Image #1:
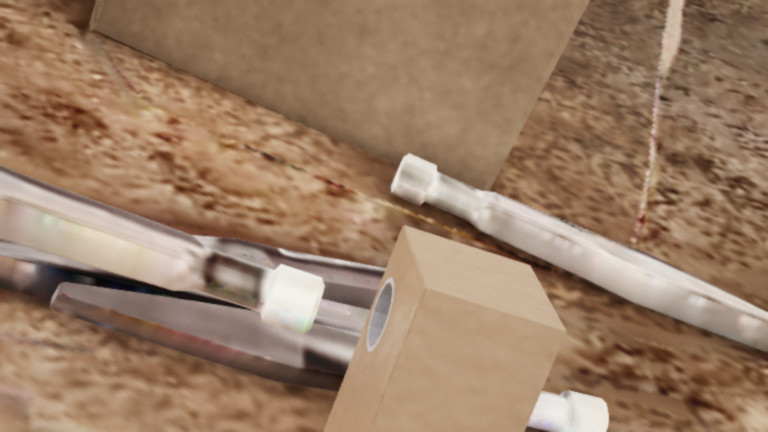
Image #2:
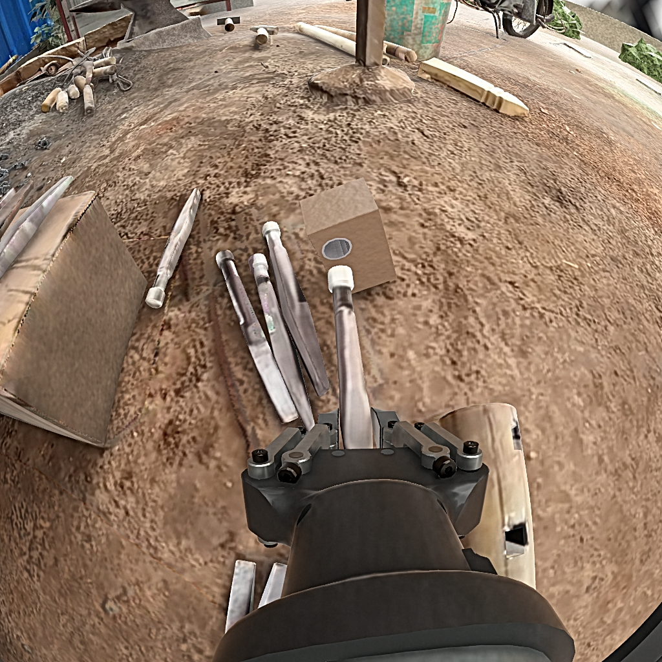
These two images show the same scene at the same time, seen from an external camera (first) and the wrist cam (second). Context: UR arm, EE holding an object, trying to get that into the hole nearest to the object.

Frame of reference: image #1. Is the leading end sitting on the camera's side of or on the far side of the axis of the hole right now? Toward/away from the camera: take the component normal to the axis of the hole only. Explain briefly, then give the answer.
Image #1: leading end at [317, 307], hole at [380, 314]
Image #2: leading end at [339, 271], hole at [336, 249]
Let g be the gap along the axis, d the offset away from image #1's camera, and s the offset downward in image #1
s ≈ 4.0 mm
In image #1 it looks 20.7 mm out along the axis: 0.98 g + 0.22 d = 20.7
In image #2 it looks -3.0 mm across the axis (right is positive): -0.91 d + 0.42 s = -3.0
Solving: g = 20.0 mm, d = 5.1 mm
Answer: Far side
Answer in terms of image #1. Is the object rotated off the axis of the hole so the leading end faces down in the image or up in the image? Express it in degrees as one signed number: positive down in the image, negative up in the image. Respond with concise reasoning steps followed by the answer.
Leading end at [317, 307]
50 mm back along its center line: [173, 260]
If it were straight, that would be at [173, 264]
The difference has a component of 3.8 px up in the image
At about 3.05 px/mm, that's 3.8 / 3.05 = 1.2 mm
Its back end leans asin(1.2 / 50) = 1° that way, so its leading end points down in the image
Answer: 1
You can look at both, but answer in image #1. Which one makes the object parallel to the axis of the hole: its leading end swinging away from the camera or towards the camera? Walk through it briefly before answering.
If it were straight, the object would be seen about 80° from end-on
It's seen about 87° from end-on
Its back end leans 87 - 80 = 7° away from the camera, so its leading end points towards the camera
Answer: Away
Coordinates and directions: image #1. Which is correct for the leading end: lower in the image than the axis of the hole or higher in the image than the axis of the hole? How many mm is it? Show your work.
Leading end at [317, 307], hole at [380, 314]
Gap along the axis ≈ 20.0 mm
Pushed straight in, it lands at [373, 324]
Its miss has a component of 11.9 px down in the image
Scale that way ≈ 3.0 px/mm
Offset = 11.9 / 3.0 = 4.0 mm
Answer: 4.0 mm lower
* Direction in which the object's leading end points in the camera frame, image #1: [0.95, 0.32, 0.07]
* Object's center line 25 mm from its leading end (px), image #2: [342, 296]
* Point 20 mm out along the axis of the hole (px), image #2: [341, 265]
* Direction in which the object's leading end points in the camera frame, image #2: [-0.07, -0.88, 0.48]
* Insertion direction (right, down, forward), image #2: [-0.19, -0.83, 0.52]
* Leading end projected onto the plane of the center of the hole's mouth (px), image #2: [334, 254]
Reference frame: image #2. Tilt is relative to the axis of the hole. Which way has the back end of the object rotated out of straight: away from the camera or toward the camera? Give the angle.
Away from the camera, 2°
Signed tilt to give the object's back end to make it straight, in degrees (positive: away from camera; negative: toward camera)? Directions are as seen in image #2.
-2°
